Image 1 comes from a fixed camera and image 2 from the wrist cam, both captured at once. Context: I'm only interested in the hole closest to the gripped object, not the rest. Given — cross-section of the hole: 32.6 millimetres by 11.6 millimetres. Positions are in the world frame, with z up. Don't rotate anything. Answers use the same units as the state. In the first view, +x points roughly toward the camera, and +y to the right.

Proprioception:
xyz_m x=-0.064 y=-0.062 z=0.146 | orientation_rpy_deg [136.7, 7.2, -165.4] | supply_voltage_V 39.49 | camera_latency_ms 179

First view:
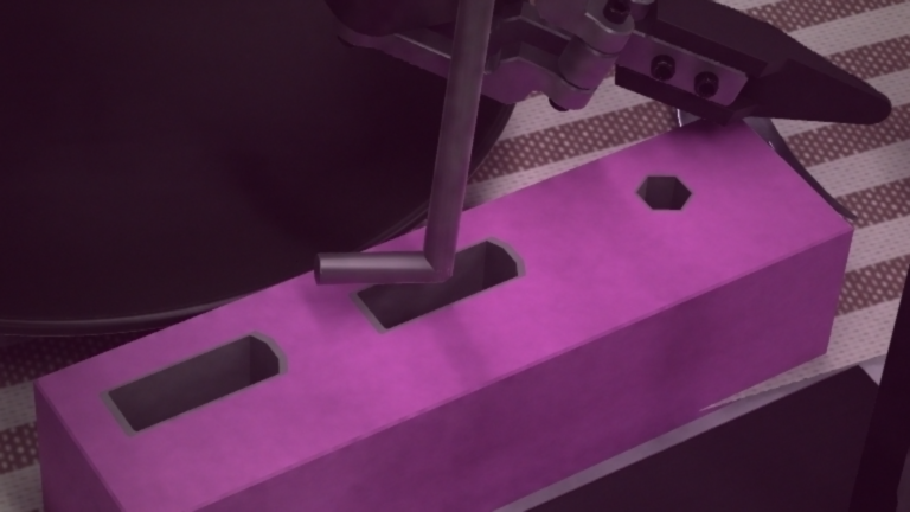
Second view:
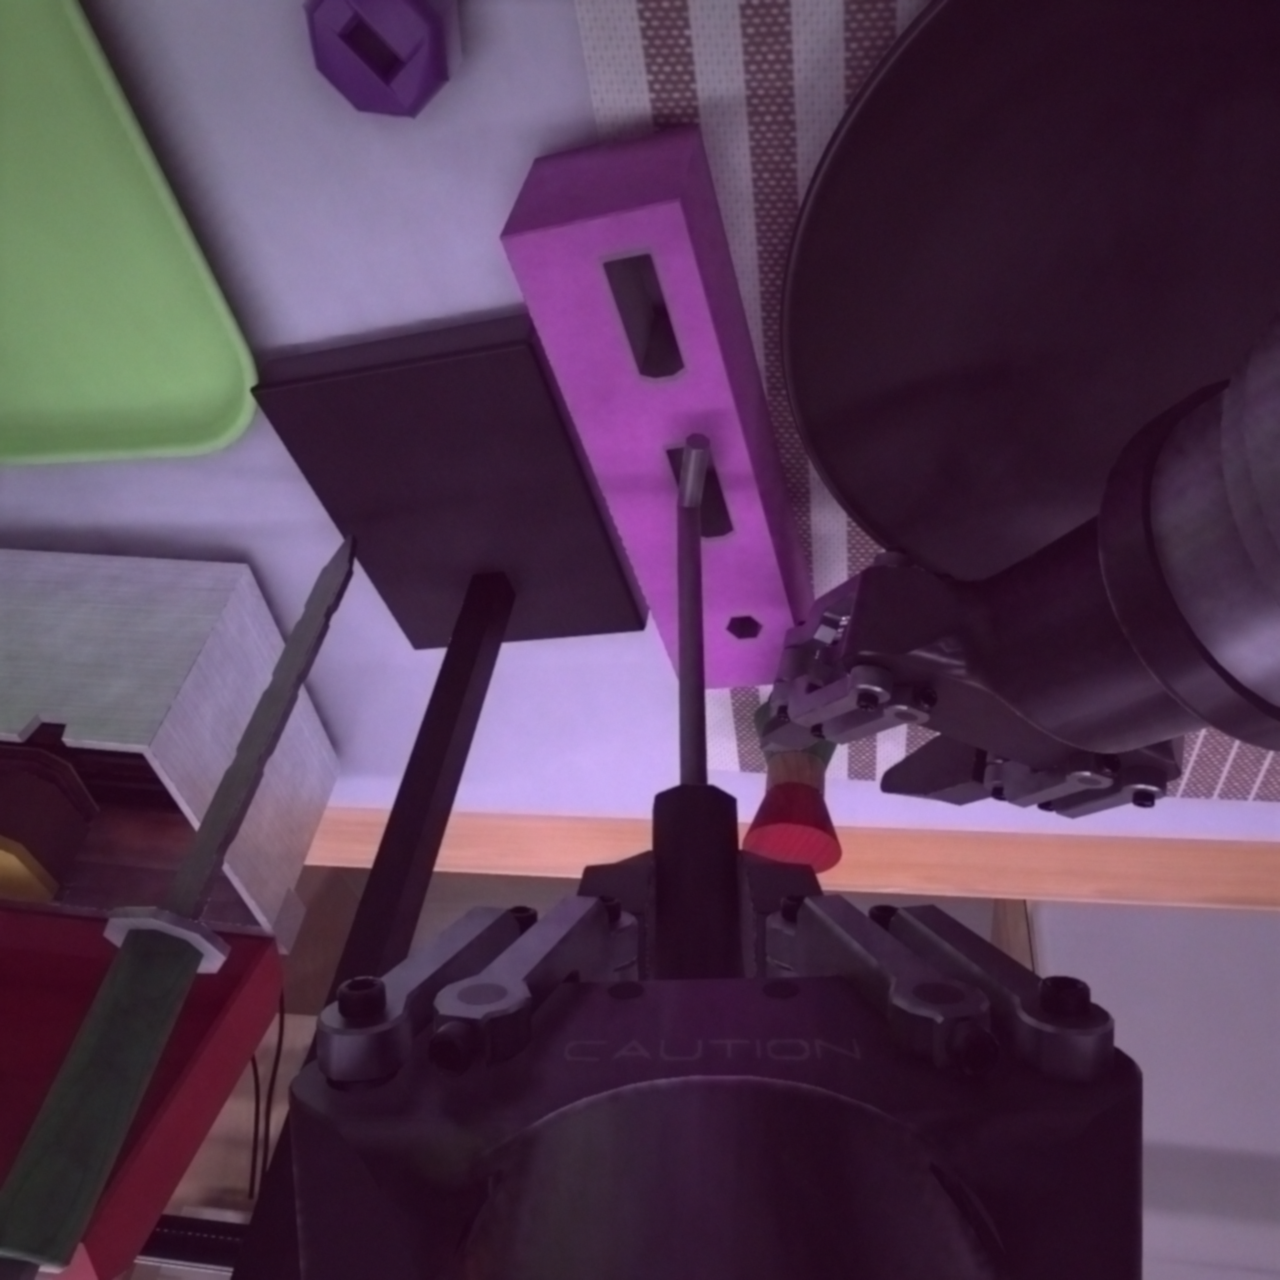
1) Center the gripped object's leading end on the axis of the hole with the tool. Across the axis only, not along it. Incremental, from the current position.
x=-0.005 y=0.012 z=0.000
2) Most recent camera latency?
179 ms
